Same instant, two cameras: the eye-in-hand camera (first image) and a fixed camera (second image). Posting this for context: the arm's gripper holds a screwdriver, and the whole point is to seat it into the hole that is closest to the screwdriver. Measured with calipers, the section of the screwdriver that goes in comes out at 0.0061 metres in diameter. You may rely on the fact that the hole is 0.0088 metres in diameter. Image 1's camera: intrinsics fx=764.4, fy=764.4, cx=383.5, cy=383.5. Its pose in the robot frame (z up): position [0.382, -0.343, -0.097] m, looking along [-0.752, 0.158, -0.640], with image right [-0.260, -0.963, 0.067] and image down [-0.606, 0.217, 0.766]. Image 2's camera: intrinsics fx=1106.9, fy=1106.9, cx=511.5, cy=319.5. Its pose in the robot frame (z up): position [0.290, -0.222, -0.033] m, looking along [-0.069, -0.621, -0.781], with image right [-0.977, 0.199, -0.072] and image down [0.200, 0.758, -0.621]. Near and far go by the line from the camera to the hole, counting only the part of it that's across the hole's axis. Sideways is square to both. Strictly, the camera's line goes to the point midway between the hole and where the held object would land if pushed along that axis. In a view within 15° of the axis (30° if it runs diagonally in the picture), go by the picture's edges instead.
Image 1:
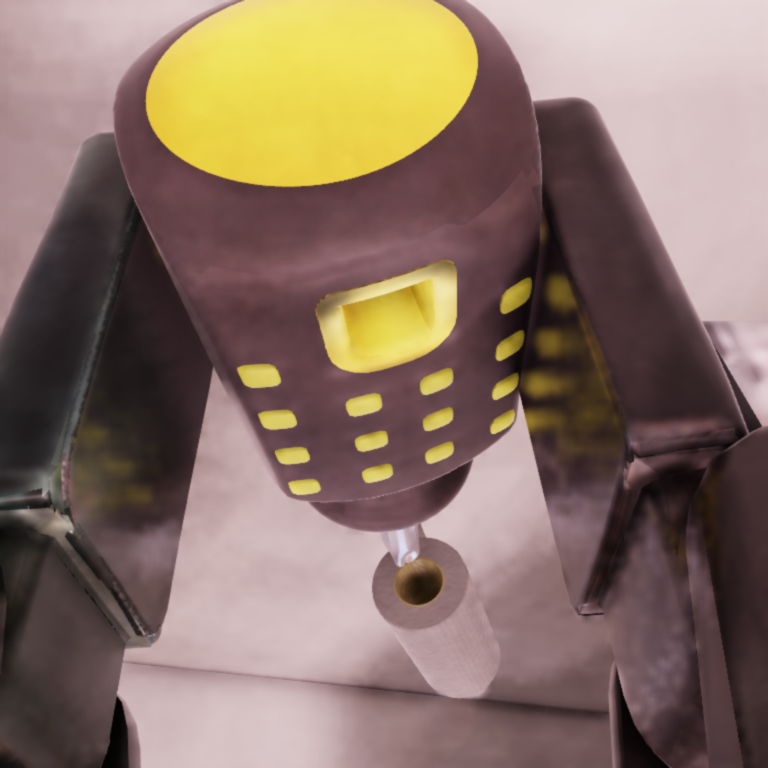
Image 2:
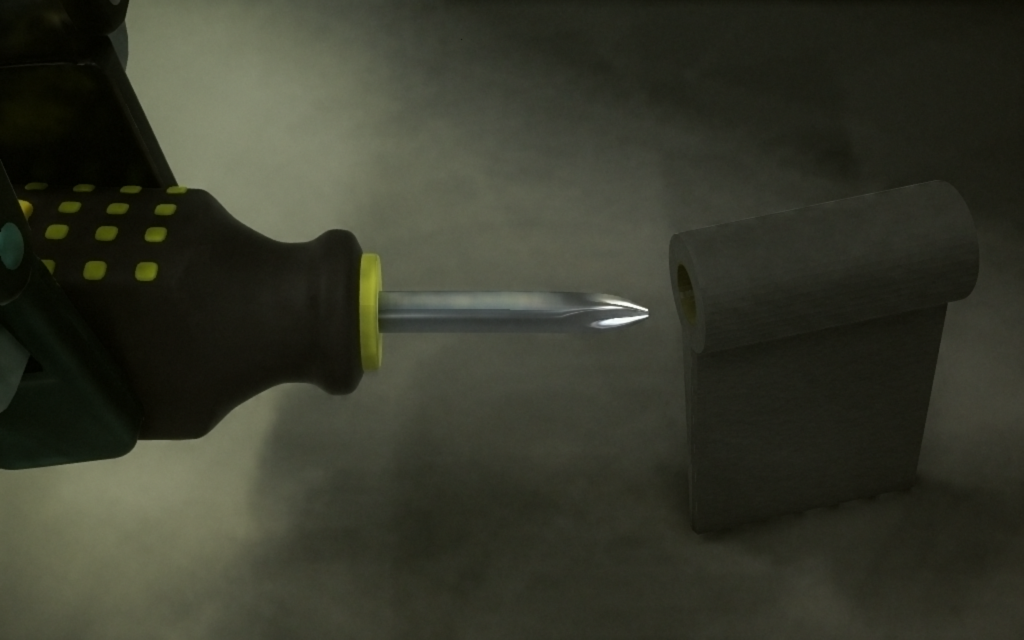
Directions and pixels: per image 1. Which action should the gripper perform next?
Swing the screwdriver's tail end 6 deg to the left and 10 deg away from the viewer, pivoting on its leading end. Shift the screwdriver 2 mm toward the viewer. Then slide it straight in.

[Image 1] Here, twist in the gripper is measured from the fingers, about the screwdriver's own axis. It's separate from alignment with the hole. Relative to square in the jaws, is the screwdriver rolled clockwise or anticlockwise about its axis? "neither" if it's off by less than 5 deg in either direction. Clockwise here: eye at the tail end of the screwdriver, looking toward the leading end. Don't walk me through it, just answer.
anticlockwise
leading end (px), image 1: [404, 561]
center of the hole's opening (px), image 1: [418, 581]
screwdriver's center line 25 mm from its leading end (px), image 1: [394, 504]
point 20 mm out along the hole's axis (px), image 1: [391, 531]
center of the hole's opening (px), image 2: [686, 293]
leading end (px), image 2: [647, 313]
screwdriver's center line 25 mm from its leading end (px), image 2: [476, 312]
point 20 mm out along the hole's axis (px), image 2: [552, 321]
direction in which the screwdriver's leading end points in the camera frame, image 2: [1.00, 0.01, 0.06]
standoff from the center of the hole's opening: 6 mm
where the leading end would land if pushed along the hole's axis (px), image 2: [688, 305]
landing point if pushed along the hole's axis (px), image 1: [412, 575]
